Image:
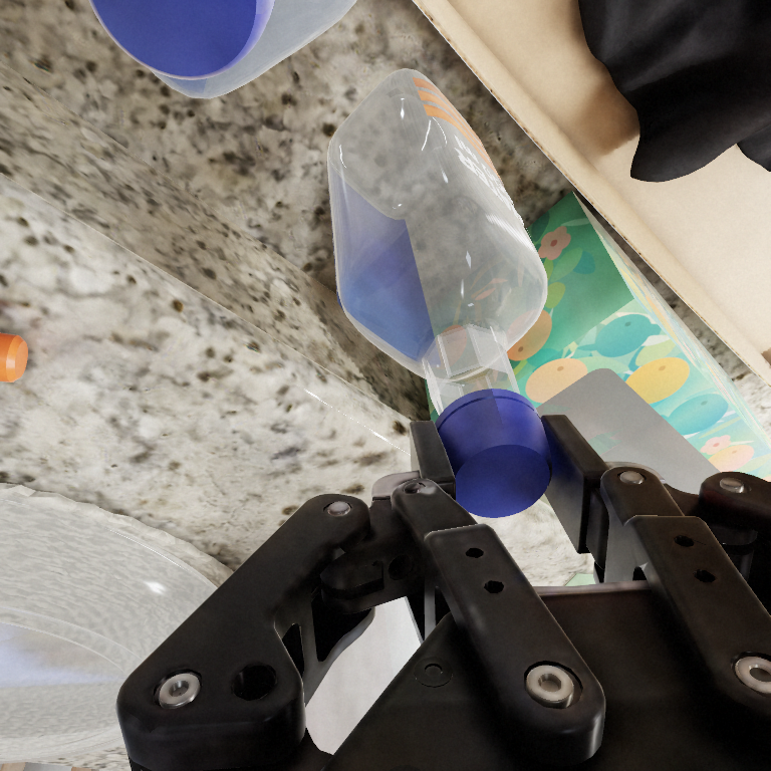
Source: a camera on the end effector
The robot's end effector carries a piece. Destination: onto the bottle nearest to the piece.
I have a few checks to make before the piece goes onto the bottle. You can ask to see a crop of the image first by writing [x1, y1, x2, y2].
[370, 290, 610, 530]
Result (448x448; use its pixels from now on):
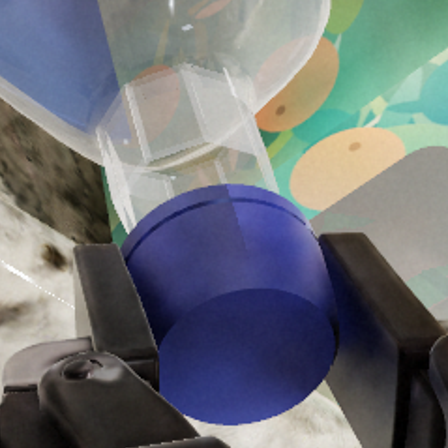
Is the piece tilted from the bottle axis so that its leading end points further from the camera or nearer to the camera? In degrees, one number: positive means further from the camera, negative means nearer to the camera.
+12
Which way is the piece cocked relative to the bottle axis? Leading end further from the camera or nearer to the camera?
further
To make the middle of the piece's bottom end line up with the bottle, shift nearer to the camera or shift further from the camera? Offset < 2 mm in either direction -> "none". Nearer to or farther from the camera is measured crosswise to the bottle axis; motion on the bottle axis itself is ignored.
nearer
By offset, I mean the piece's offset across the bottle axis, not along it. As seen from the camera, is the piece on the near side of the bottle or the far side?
far
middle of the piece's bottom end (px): (214, 266)
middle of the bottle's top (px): (196, 197)
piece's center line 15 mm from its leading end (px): (235, 329)
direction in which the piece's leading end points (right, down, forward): [-0.06, -0.53, 0.85]
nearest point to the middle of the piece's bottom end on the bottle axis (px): (206, 230)
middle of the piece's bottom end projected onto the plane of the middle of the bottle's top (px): (204, 233)
